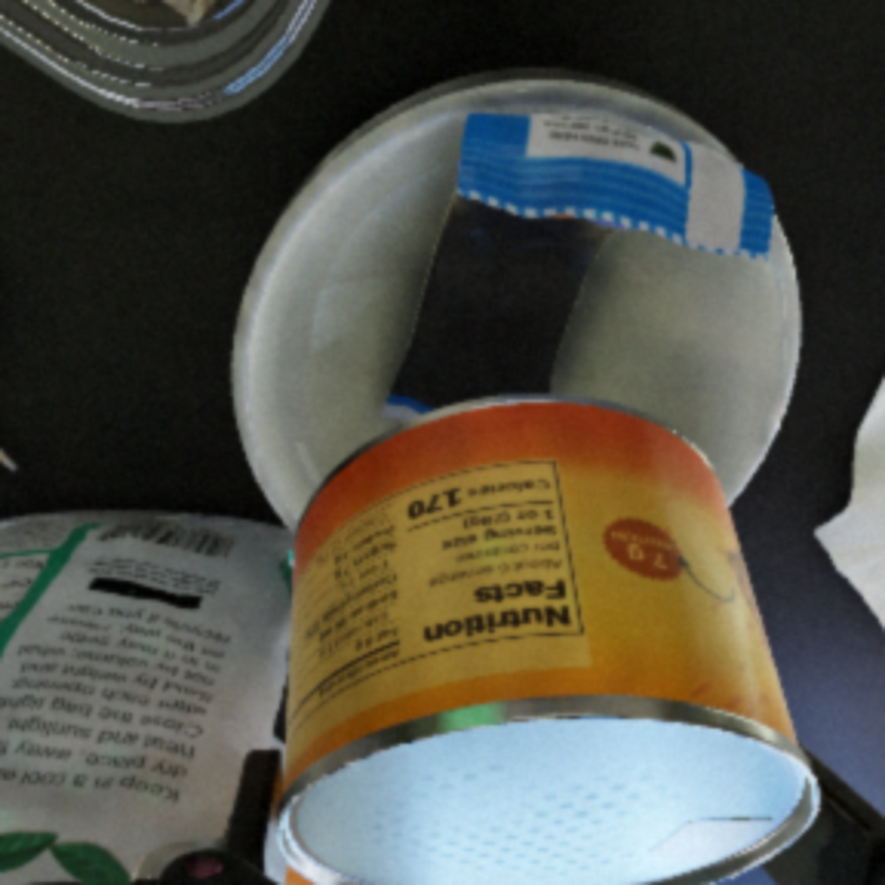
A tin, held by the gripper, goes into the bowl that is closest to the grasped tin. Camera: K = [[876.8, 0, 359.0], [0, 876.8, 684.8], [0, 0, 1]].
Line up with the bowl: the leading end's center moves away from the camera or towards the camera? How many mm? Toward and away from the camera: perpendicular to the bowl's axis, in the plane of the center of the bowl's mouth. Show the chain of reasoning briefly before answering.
Leading end at (503, 560), bowl at (505, 409)
Gap along the axis ≈ 30.7 mm
Pushed straight in, it lands at (495, 476)
Its miss has a component of 64.5 px away from the camera
Scale that way ≈ 4.08 px/mm
Offset = 64.5 / 4.08 = 15.8 mm
So: 15.8 mm towards
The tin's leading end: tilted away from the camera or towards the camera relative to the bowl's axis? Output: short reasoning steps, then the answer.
If it were straight, the tin would be seen about 38° from end-on
It's seen about 51° from end-on
Its tail end leans 51 - 38 = 13° away from the camera, so its leading end points towards the camera
So: towards
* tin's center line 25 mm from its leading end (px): (515, 666)
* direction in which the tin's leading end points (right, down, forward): [0.00, -0.86, 0.52]
